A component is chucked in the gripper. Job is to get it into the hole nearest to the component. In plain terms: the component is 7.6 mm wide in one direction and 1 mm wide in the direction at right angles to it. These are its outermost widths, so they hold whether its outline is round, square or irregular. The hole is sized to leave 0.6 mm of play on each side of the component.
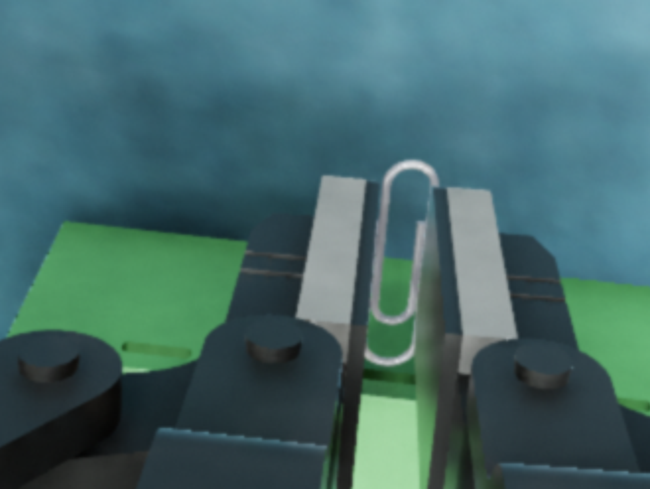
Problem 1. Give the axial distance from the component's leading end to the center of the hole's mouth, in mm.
1 mm

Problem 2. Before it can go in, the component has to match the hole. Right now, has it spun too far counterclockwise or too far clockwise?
counterclockwise

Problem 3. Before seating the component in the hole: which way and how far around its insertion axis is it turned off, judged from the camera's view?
counterclockwise 8°

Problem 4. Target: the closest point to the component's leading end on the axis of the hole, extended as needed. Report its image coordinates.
(386, 366)

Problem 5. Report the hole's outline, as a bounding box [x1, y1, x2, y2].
[350, 367, 420, 385]

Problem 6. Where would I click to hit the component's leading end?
(386, 365)

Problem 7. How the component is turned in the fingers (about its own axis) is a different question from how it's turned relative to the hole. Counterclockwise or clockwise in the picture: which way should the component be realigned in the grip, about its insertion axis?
clockwise

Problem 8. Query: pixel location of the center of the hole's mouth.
(385, 376)

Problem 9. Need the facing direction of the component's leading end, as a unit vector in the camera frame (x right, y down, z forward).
[-0.07, 0.90, 0.44]

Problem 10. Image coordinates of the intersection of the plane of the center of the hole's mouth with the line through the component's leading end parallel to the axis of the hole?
(385, 374)

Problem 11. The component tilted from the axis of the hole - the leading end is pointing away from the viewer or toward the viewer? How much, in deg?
0°

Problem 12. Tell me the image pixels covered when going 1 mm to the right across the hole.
8.1

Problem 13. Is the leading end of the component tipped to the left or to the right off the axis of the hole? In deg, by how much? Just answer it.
right, 1°

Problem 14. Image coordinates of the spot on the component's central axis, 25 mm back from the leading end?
(405, 190)
